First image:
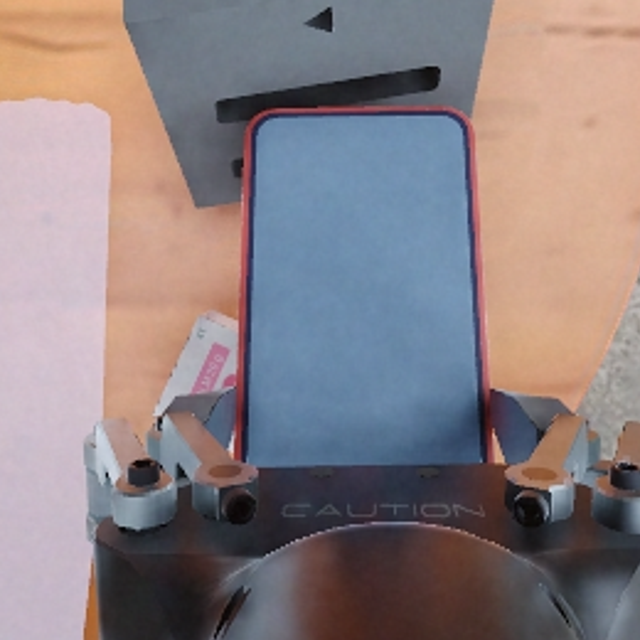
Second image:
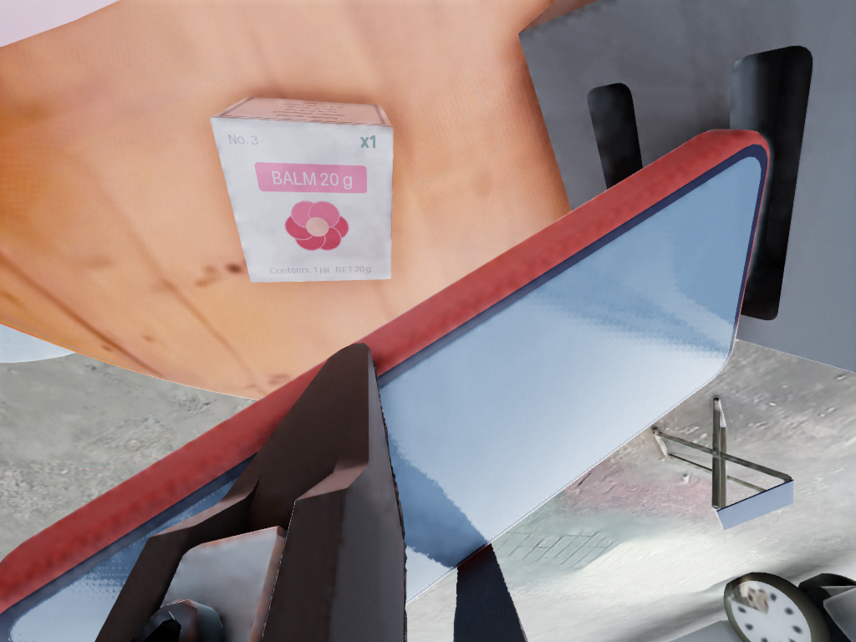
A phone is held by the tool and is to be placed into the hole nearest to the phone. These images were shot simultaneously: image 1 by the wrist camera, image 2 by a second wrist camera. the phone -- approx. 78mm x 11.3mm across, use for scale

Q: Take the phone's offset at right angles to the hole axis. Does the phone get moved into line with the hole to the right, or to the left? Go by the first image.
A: left
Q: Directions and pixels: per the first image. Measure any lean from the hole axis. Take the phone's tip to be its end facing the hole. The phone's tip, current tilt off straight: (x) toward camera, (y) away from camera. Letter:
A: x
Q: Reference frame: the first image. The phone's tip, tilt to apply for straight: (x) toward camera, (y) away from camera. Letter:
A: y
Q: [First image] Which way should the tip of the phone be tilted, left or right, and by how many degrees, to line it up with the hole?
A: Left, 11 degrees
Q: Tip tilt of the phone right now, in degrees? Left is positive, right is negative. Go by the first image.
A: -11°
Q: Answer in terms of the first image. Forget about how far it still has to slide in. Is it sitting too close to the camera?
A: No
